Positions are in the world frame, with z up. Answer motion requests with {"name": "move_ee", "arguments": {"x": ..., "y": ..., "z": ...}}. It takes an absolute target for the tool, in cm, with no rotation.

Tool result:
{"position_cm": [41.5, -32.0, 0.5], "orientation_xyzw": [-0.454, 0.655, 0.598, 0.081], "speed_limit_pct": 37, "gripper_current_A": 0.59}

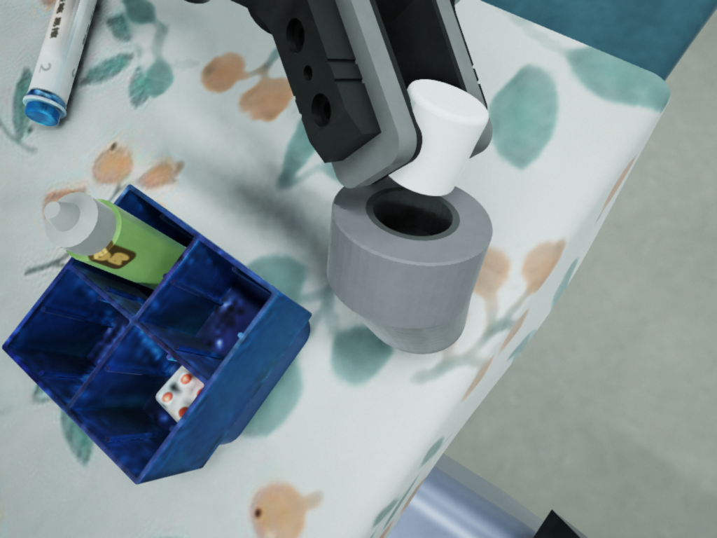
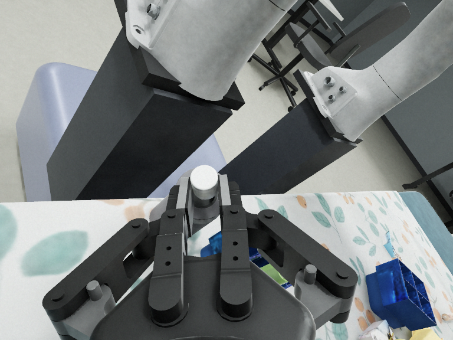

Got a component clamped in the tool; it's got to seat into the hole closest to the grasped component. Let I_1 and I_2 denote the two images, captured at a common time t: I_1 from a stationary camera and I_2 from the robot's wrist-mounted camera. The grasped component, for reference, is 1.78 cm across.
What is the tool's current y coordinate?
-32.0
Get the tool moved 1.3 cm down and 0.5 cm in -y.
{"name": "move_ee", "arguments": {"x": 41.5, "y": -32.5, "z": -0.8}}
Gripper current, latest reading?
0.59 A
